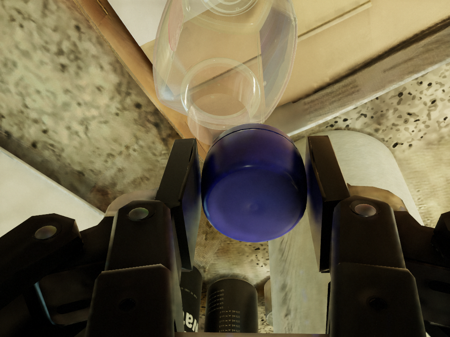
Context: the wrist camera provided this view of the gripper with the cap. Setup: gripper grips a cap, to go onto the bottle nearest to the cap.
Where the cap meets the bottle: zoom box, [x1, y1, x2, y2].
[140, 70, 350, 280]
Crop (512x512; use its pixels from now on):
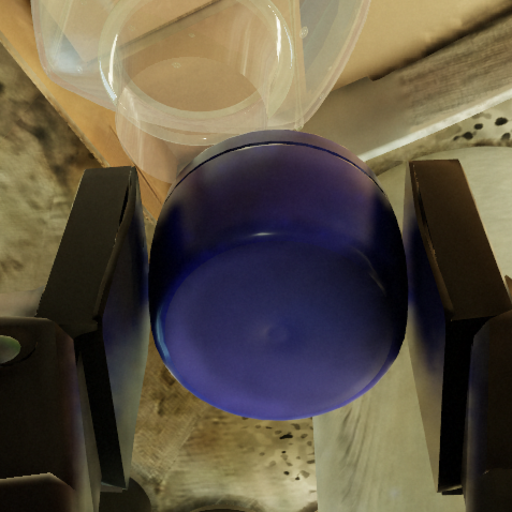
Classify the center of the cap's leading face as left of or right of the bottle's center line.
Right
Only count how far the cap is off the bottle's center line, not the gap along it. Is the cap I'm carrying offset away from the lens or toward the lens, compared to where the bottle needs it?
It's offset toward the lens.
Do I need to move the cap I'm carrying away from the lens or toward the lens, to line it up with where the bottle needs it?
I need to move it away from the lens.
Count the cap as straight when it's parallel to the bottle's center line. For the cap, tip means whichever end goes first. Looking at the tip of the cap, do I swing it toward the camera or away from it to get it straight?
Toward
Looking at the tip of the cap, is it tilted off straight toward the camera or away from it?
Away
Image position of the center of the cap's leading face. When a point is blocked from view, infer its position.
(275, 227)
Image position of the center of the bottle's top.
(191, 124)
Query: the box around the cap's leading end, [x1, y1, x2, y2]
[160, 125, 391, 318]
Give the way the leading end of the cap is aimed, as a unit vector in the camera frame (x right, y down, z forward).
[0.04, -0.56, 0.83]
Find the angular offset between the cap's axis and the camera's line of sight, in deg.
33
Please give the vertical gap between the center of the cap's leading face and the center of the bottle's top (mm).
25.5
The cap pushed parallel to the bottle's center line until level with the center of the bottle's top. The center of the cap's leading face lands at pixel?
(272, 121)
